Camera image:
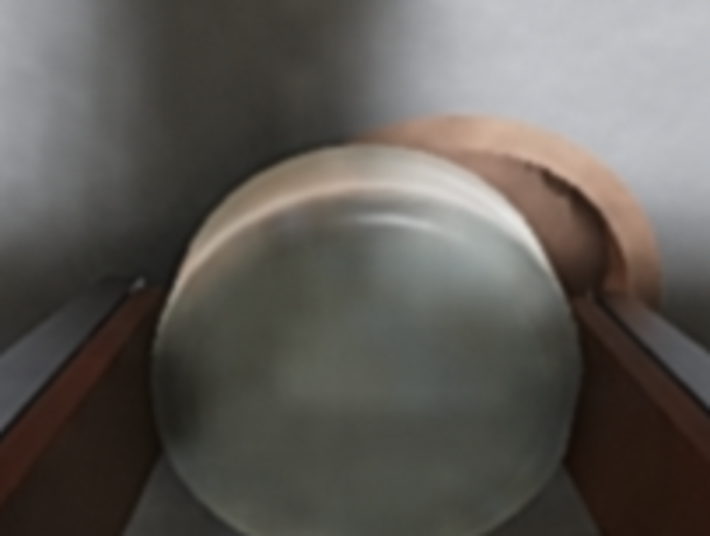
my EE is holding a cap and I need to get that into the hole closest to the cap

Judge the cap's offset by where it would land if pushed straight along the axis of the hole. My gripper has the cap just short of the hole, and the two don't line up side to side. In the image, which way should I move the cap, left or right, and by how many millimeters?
Right, 8.9 mm
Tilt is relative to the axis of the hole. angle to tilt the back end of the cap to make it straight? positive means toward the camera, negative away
-5°
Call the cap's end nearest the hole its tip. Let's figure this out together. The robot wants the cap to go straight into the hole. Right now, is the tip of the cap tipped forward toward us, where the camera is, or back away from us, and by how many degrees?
Back away from us, 5 degrees.
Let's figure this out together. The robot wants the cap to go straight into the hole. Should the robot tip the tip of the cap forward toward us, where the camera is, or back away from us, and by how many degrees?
Forward toward us, 5 degrees.
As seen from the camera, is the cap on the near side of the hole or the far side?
near
